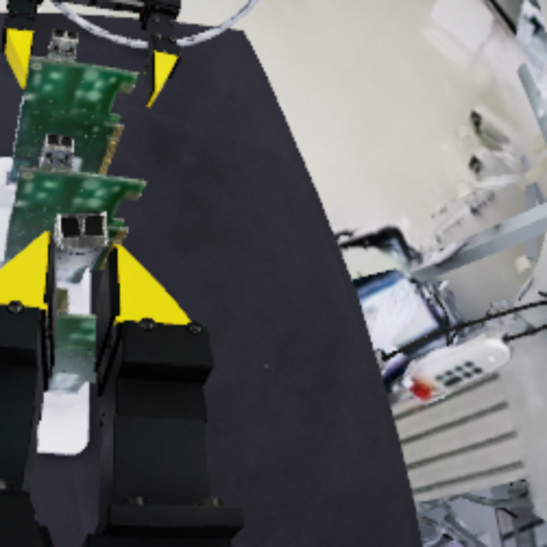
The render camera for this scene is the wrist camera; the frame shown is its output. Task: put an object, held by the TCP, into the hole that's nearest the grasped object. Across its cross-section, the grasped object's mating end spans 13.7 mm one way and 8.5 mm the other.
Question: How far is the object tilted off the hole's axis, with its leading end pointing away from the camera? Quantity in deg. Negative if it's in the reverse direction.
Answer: 20.1
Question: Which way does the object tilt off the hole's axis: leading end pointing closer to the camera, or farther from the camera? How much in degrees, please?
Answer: farther, 20.1°
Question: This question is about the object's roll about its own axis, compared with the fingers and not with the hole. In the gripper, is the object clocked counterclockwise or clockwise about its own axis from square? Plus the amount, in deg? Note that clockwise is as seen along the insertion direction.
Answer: counterclockwise, 9.9°
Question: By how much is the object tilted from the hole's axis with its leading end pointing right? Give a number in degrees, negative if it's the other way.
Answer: 0.8
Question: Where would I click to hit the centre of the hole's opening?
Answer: (51, 298)
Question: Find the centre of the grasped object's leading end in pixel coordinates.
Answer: (71, 261)
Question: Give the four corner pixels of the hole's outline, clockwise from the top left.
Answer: (35, 286), (68, 289), (67, 310), (34, 307)
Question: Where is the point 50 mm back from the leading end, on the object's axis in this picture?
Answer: (80, 232)
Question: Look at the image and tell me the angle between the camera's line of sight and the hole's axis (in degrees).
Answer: 25.7°
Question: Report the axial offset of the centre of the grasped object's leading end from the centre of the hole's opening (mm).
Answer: 34 mm
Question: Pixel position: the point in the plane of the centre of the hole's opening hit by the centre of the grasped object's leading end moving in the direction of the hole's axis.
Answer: (57, 298)
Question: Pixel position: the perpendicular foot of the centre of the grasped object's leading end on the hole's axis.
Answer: (65, 261)
